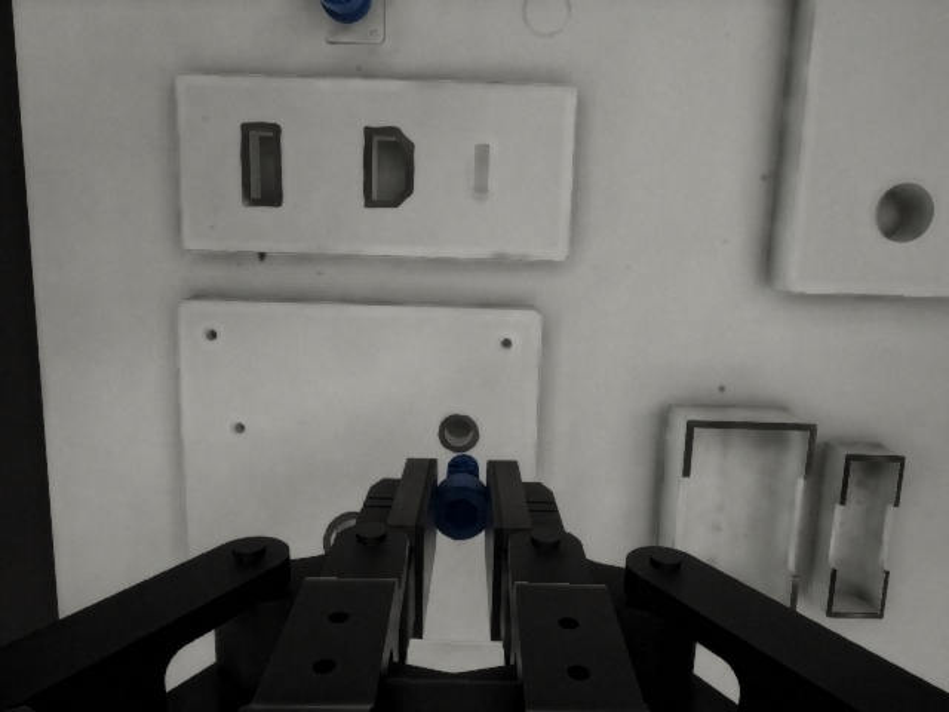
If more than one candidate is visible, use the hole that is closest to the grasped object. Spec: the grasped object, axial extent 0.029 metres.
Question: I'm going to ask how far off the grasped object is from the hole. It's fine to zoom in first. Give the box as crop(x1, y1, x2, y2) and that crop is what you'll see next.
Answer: crop(380, 400, 530, 550)
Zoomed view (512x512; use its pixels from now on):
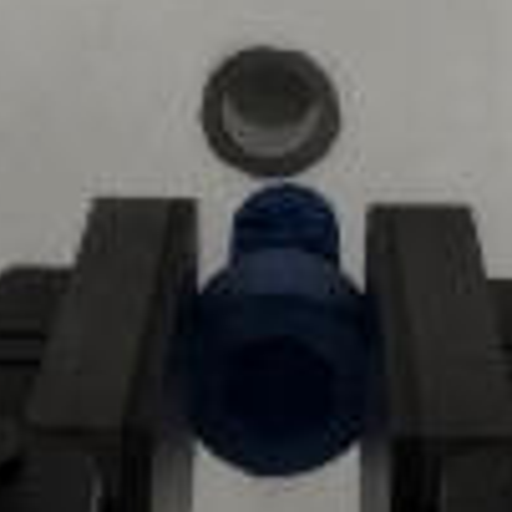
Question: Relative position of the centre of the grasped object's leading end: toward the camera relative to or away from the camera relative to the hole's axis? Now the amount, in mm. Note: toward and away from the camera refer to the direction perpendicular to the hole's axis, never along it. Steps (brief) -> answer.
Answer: Leading end at (285, 231), hole at (270, 113)
Gap along the axis ≈ 38.6 mm
Pushed straight in, it lands at (292, 93)
Its miss has a component of 21.5 px toward the camera
Scale that way ≈ 10.57 px/mm
Offset = 21.5 / 10.57 = 2.0 mm
So: Toward, 2.0 mm
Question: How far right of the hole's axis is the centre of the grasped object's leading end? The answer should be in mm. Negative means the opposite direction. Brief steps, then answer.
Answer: Leading end at (285, 231), hole at (270, 113)
Gap along the axis ≈ 38.6 mm
Pushed straight in, it lands at (292, 93)
Its miss has a component of 21.3 px right
Scale that way ≈ 10.92 px/mm
Offset = 21.3 / 10.92 = 2.0 mm
So: 2.0
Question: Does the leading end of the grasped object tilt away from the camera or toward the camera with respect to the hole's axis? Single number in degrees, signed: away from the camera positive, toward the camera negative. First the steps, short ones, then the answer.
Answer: Leading end at (285, 231)
20 mm back along its center line: (280, 336)
If it were straight, that would be at (280, 329)
The difference has a component of 6.6 px away from the camera
At about 14.21 px/mm, that's 6.6 / 14.21 = 0.5 mm
Its tail end leans asin(0.5 / 20) = 1° that way, so its leading end points toward the camera
So: -1
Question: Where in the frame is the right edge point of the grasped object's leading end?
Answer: (340, 235)
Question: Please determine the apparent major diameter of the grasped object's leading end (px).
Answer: 109 px
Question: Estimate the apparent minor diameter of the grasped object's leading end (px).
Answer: 102 px
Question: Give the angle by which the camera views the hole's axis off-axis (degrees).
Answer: 16°
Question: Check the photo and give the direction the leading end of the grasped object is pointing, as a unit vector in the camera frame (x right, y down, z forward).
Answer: [0.00, -0.19, 0.98]
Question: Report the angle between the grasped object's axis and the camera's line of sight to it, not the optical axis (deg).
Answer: 20°
